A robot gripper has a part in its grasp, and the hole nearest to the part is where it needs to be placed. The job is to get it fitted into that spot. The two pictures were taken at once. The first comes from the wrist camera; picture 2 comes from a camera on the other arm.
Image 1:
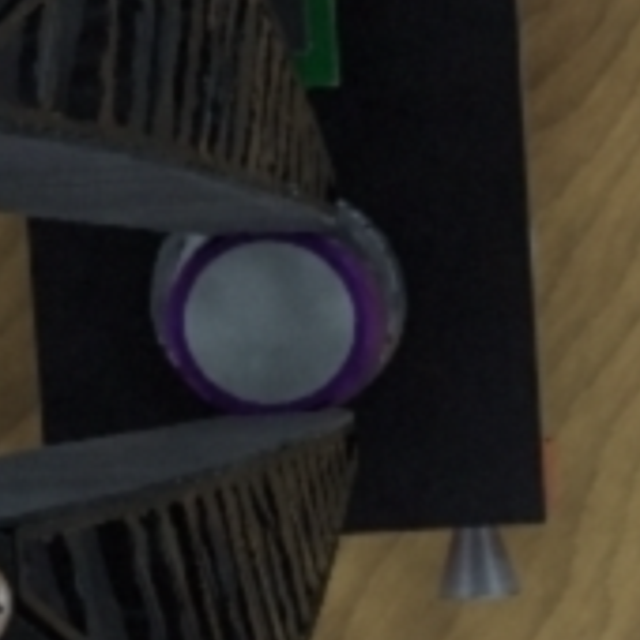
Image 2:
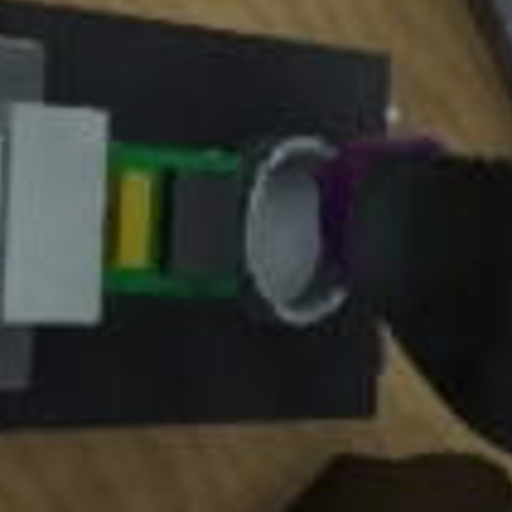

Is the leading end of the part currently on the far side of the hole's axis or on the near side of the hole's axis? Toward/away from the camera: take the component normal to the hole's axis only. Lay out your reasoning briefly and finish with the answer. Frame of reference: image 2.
Leading end at (361, 212), hole at (305, 230)
Gap along the axis ≈ 6.8 mm
Pushed straight in, it lands at (317, 210)
Its miss has a component of 11.4 px to the far side
Scale that way ≈ 5.06 px/mm
Offset = 11.4 / 5.06 = 2.3 mm
=> far side
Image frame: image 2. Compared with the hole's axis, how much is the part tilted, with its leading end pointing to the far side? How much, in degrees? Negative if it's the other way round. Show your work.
If it were straight, the part would be seen about 53° from end-on
It's seen about 51° from end-on
Its back end leans 53 - 51 = 2° to the near side, so its leading end points to the far side
=> 2
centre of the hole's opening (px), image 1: (274, 299)
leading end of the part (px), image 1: (290, 322)
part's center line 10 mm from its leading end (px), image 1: (269, 322)
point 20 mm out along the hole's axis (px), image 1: (230, 302)
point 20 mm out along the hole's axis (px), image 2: (439, 235)
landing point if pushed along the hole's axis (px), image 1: (303, 321)
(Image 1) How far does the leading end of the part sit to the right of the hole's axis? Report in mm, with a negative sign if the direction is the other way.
2.6
